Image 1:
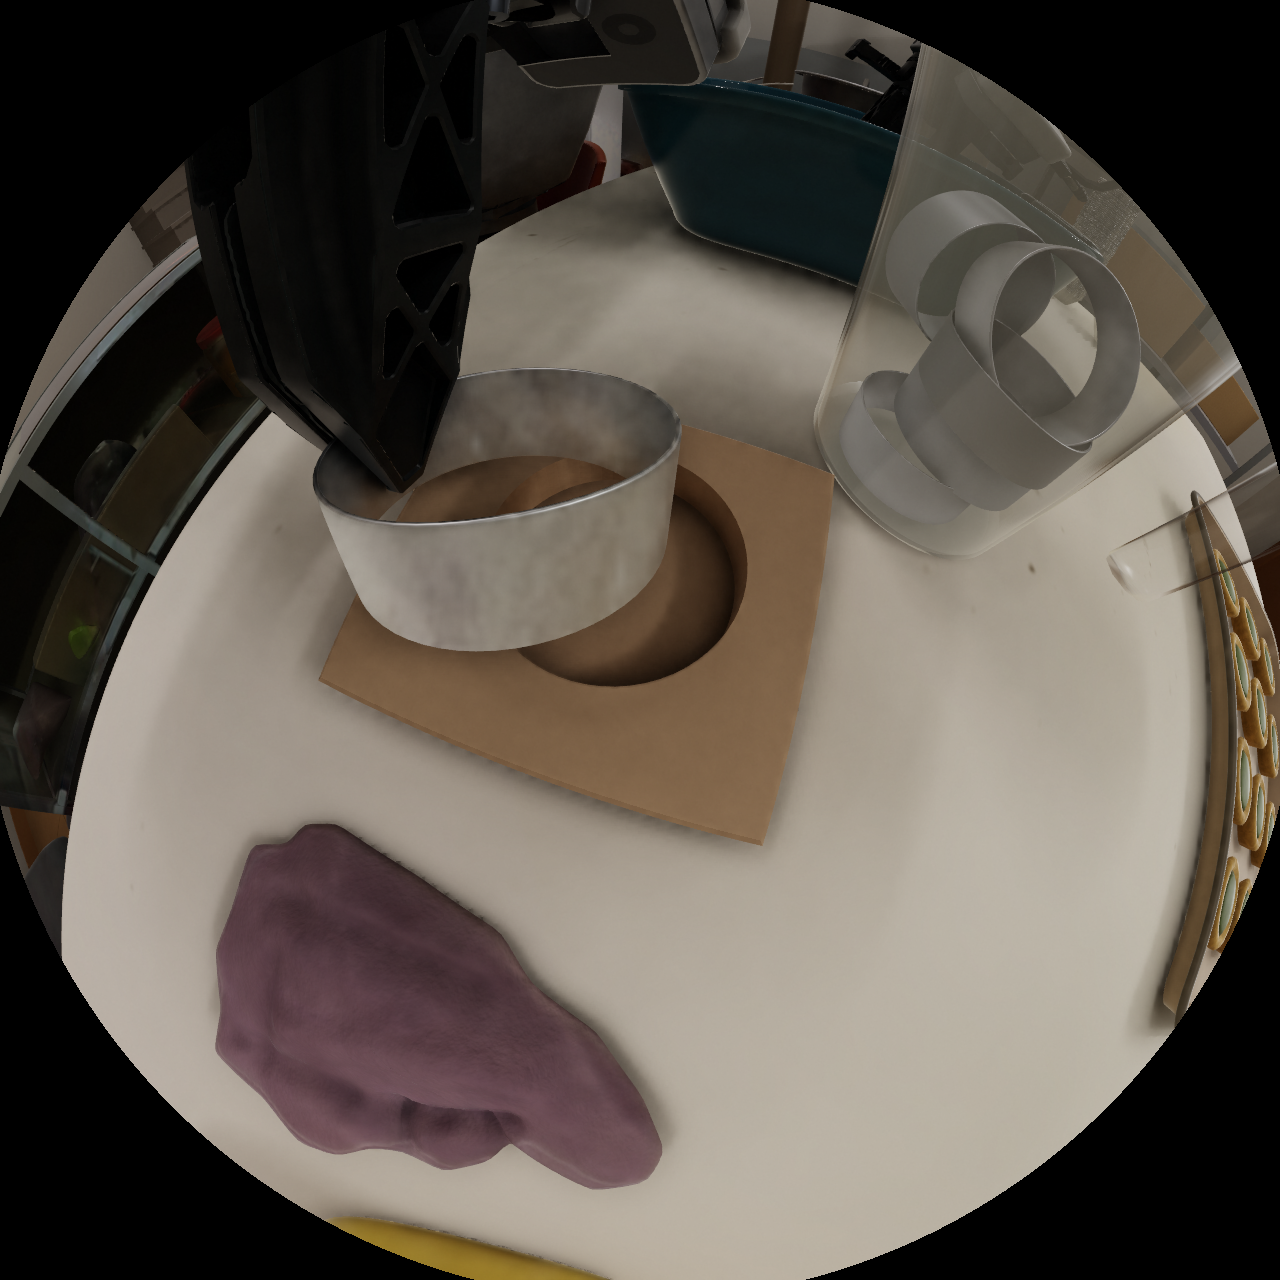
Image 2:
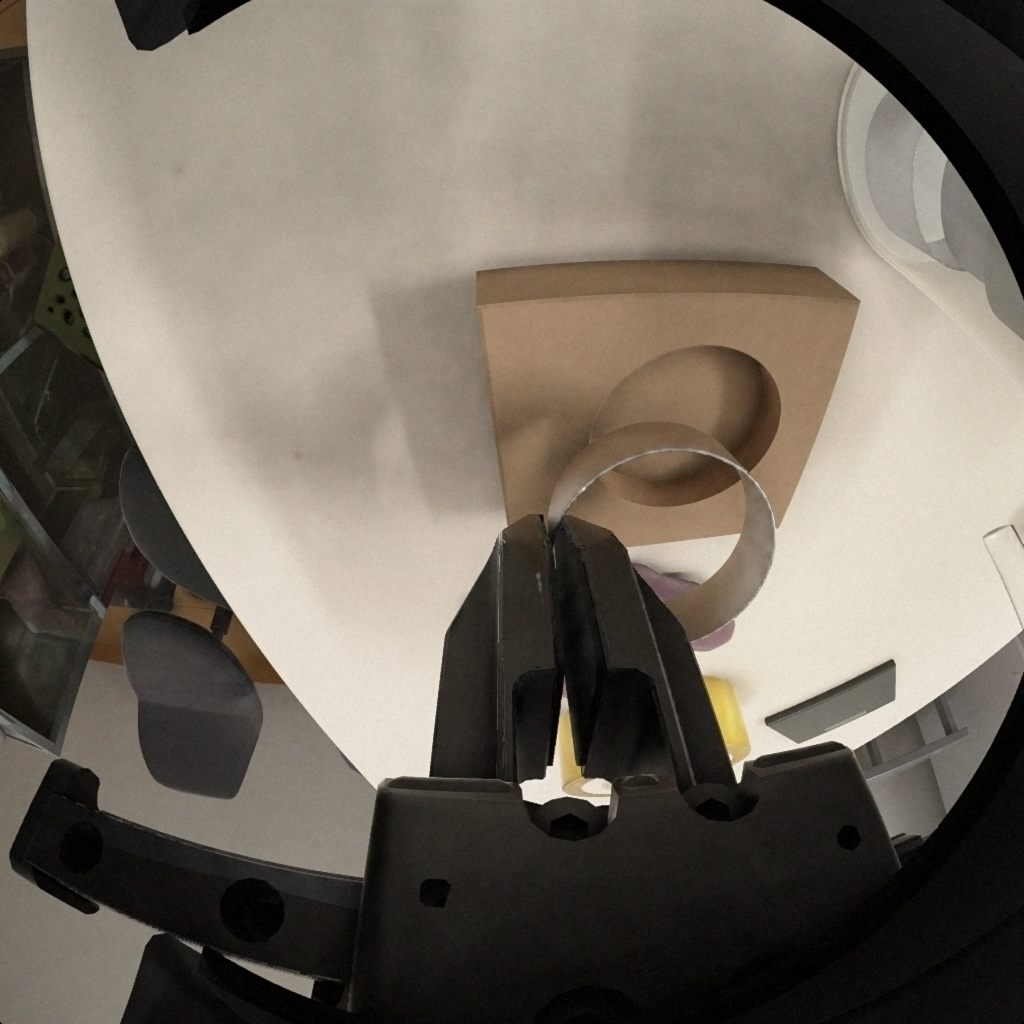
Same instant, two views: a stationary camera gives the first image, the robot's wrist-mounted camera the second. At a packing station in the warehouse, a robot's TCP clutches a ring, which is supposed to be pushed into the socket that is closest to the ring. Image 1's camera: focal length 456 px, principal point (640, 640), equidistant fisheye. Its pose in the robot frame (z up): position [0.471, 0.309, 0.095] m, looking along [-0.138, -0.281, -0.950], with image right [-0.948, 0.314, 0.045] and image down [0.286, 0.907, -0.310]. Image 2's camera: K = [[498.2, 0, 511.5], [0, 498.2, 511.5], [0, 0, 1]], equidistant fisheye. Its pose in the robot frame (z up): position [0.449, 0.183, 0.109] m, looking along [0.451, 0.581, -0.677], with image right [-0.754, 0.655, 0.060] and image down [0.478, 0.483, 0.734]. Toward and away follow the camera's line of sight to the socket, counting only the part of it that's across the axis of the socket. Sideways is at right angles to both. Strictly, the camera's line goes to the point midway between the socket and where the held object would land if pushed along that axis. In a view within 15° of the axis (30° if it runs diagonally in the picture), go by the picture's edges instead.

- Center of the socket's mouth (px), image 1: (613, 551)
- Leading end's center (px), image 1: (506, 526)
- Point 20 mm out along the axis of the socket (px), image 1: (612, 485)
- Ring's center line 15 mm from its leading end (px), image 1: (494, 434)
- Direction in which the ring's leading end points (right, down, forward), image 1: [-0.07, 0.64, 0.76]
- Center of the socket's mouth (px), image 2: (689, 435)
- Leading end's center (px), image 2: (651, 521)
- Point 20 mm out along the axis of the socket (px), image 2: (717, 494)
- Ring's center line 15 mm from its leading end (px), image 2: (664, 555)
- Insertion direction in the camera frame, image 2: [-0.06, -0.73, 0.68]
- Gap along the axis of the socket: 17.3 mm
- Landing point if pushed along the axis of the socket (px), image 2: (634, 470)
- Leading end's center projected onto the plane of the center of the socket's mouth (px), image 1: (527, 577)

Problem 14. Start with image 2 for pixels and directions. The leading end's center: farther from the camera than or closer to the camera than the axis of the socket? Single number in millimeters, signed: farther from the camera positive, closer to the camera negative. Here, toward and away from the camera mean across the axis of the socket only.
3.7

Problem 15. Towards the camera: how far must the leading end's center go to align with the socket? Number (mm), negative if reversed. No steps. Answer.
3.7

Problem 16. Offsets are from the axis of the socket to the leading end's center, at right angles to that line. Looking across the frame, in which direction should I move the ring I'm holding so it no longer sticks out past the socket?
To the right.

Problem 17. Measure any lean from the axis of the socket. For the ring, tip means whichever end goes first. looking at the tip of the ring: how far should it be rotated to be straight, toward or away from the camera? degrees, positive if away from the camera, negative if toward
-22°
